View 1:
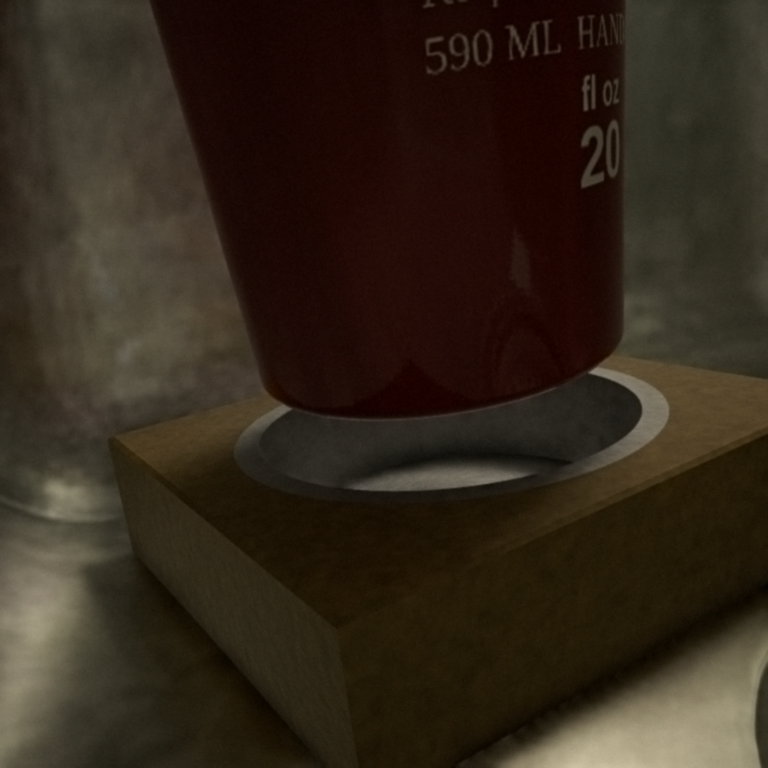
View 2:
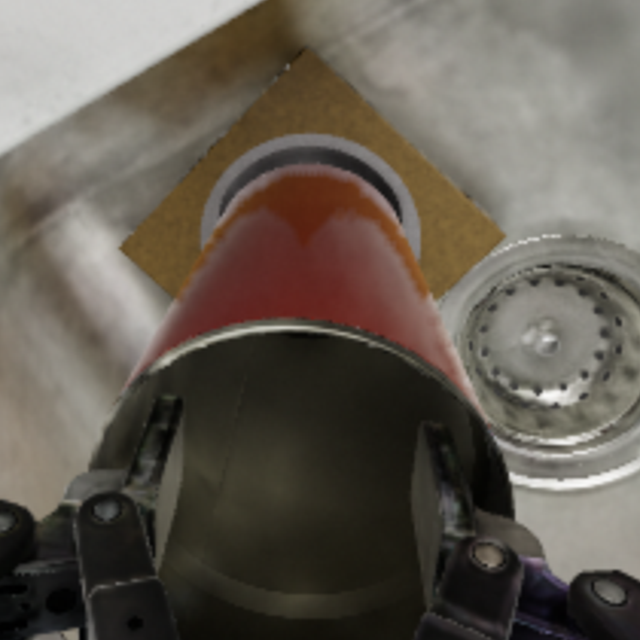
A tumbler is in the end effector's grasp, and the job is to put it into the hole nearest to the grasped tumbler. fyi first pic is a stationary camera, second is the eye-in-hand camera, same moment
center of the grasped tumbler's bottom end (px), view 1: [439, 353]
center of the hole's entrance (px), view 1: [445, 415]
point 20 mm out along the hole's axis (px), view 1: [434, 317]
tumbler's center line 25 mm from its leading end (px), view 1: [420, 225]
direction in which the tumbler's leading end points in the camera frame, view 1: [0.16, 0.93, 0.33]
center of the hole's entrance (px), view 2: [309, 242]
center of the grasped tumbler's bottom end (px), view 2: [309, 252]
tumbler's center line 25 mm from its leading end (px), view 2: [307, 280]
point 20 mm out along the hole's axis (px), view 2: [308, 258]
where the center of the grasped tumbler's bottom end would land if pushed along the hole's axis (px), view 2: [309, 242]
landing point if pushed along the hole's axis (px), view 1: [446, 415]

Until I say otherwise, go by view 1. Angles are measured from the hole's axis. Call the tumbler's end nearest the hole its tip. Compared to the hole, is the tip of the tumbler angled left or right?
Right.

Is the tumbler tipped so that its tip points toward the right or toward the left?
Its tip points toward the right.

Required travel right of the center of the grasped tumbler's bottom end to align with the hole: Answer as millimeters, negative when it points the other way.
0

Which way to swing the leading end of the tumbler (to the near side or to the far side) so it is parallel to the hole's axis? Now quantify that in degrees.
near side, 4°

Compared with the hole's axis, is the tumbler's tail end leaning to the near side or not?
yes

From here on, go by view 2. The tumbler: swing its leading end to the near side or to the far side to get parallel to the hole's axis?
far side

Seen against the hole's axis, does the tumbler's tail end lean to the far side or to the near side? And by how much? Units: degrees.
far side, 5°

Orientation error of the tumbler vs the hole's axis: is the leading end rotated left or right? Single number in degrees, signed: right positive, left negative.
1
